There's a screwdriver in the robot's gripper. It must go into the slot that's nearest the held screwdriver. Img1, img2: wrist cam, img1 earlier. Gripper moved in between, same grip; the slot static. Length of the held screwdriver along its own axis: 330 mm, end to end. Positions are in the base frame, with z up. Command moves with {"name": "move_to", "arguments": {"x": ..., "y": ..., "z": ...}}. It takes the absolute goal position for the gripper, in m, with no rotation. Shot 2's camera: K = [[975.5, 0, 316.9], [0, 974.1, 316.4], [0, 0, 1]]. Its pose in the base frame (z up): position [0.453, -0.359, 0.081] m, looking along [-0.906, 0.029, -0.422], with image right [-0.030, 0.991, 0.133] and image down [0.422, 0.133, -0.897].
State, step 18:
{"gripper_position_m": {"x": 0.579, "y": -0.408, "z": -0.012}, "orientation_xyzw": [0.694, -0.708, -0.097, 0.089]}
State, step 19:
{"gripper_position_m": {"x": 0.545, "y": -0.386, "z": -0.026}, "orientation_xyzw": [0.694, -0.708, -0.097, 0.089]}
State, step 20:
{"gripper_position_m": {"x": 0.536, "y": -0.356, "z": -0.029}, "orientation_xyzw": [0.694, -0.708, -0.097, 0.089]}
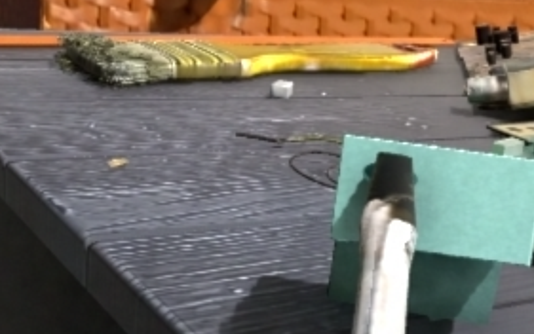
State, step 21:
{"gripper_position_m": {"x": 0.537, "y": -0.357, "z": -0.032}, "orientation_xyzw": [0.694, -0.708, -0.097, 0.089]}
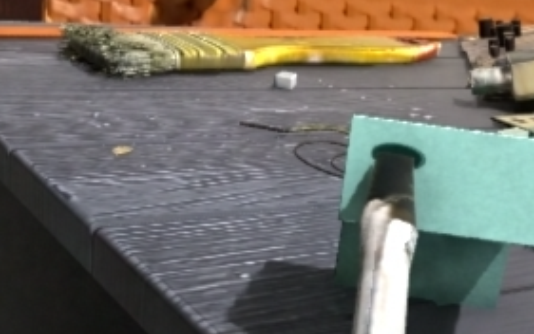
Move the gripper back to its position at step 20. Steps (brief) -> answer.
Now at {"x": 0.537, "y": -0.357, "z": -0.032}
Move by {"x": -0.001, "y": 0.001, "z": 0.003}
x: 0.537 - 0.001 = 0.536
y: -0.357 + 0.001 = -0.356
z: -0.032 + 0.003 = -0.029
=> {"name": "move_to", "arguments": {"x": 0.536, "y": -0.356, "z": -0.029}}
